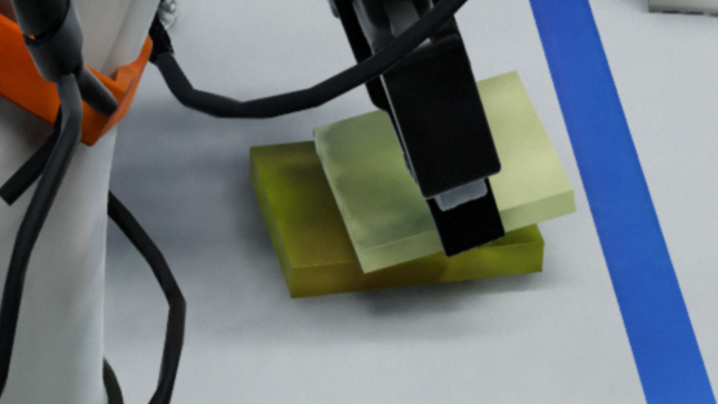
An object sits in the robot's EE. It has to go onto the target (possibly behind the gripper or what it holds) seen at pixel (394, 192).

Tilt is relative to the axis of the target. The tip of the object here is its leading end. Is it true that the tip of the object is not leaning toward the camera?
Yes

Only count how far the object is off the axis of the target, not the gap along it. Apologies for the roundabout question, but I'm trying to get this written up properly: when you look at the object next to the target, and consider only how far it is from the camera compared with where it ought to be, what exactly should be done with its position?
Move it farther from the camera

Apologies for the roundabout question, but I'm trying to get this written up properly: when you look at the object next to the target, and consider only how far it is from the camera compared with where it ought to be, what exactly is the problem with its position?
It's too close to the camera

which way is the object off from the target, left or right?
right

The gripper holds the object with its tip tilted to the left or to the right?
The tip is tilted to the right.
